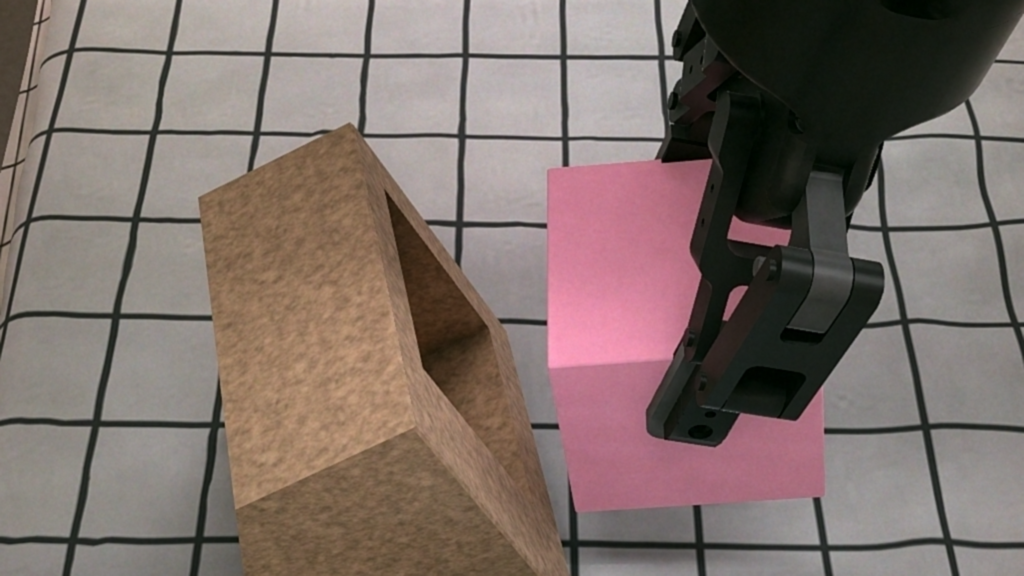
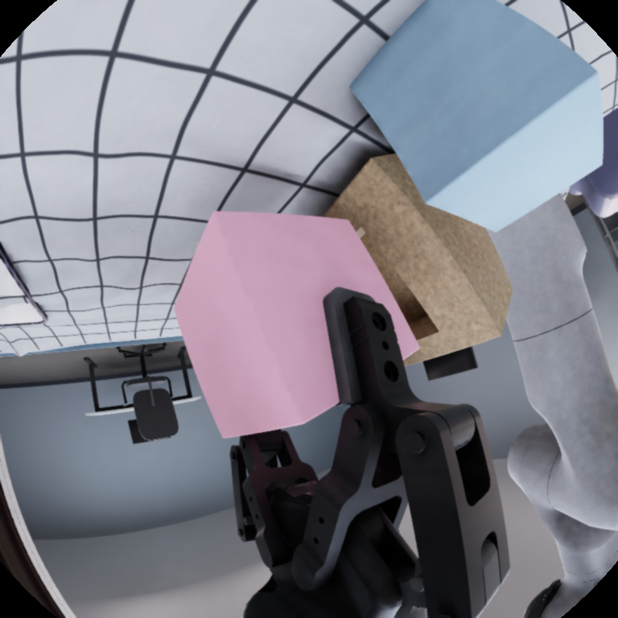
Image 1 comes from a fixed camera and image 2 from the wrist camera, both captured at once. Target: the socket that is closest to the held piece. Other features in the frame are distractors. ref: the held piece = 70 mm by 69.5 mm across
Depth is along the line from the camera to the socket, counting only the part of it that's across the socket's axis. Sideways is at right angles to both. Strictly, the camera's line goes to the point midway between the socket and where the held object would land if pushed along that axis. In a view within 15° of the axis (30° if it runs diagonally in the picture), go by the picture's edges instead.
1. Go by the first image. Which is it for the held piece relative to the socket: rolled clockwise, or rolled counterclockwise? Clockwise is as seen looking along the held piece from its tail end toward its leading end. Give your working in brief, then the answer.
Across its leading end, its midline runs from (560, 247) to (561, 443)
Matched to the socket, that would run from (561, 250) to (561, 441)
So it's rolled about 2° counterclockwise
Answer: Counterclockwise

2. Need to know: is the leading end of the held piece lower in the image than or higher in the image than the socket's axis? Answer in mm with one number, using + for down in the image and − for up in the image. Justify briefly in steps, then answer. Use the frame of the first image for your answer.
Leading end at (561, 341), socket at (458, 346)
Gap along the axis ≈ 27.5 mm
Pushed straight in, it lands at (474, 381)
Its miss has a component of 39.2 px down in the image
Scale that way ≈ 3.52 px/mm
Offset = 39.2 / 3.52 = 11.1 mm
Answer: 11.1

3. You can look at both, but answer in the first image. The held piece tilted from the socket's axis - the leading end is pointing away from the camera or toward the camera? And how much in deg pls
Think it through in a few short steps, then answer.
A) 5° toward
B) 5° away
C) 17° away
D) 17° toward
If it were straight, the held piece would be seen about 80° from end-on
It's seen about 85° from end-on
Its tail end leans 85 - 80 = 5° away from the camera, so its leading end points toward the camera
Answer: A

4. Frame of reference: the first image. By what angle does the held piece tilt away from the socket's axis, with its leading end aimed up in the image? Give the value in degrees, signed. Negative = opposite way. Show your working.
Leading end at (561, 341)
30 mm back along its center line: (667, 334)
If it were straight, that would be at (657, 297)
The difference has a component of 37.9 px down in the image
At about 3.58 px/mm, that's 37.9 / 3.58 = 10.6 mm
Its tail end leans asin(10.6 / 30) = 21° that way, so its leading end points up in the image
Answer: 21
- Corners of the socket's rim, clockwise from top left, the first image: (383, 187), (488, 327), (533, 504), (422, 368)
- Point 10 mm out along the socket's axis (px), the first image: (489, 331)
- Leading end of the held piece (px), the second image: (336, 313)
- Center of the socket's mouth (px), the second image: (364, 303)
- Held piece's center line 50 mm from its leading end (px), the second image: (257, 335)
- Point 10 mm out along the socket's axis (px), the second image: (354, 312)
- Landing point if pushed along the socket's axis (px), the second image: (364, 289)

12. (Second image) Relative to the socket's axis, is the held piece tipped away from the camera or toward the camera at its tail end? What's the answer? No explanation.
Toward

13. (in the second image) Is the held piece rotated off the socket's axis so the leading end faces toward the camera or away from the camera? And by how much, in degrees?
Away, 14°
